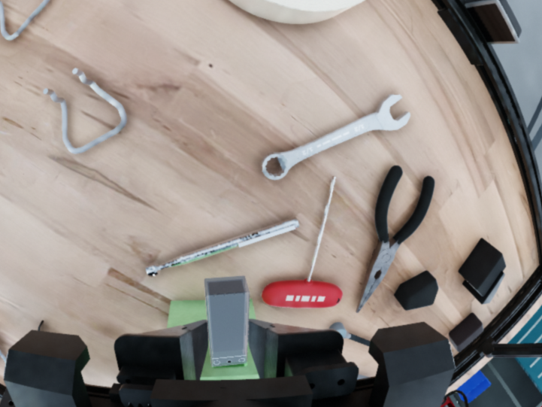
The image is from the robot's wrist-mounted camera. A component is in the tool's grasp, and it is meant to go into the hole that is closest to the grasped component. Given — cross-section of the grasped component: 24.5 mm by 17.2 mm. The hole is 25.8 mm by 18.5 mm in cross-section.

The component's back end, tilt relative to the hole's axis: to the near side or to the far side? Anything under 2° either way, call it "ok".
ok
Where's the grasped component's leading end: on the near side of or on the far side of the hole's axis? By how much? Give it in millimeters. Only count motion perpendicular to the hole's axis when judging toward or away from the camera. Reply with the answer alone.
7.4 mm to the near side
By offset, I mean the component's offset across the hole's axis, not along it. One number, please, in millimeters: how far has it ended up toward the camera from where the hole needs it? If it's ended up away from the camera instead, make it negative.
+7.4 mm
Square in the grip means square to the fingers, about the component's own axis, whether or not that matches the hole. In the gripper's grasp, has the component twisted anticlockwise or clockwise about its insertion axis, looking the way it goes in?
Anticlockwise
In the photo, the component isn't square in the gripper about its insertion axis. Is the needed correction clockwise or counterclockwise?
Clockwise
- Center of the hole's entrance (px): (229, 357)
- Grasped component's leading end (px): (227, 356)
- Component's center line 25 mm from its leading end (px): (227, 332)
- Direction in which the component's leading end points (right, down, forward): [-0.02, 0.88, 0.48]
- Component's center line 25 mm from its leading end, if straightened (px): (227, 332)
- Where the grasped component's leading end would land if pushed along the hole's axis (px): (228, 365)
